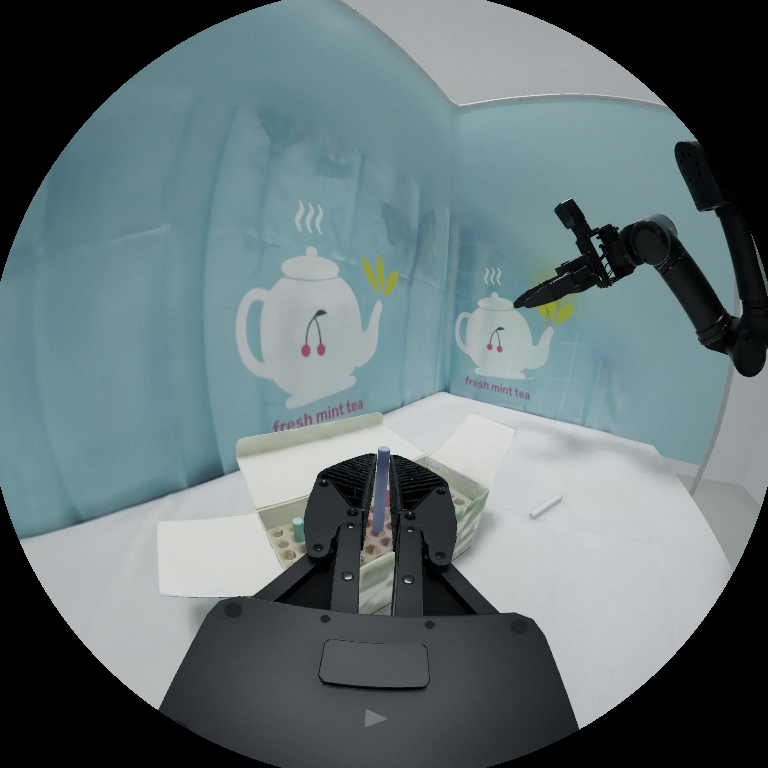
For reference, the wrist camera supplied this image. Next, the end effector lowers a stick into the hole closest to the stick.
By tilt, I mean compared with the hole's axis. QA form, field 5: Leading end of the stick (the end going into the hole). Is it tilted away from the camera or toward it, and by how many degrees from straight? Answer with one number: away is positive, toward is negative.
-2°

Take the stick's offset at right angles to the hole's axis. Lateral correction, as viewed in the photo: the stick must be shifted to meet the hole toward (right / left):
Right

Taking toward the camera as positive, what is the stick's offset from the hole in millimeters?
-2.7 mm
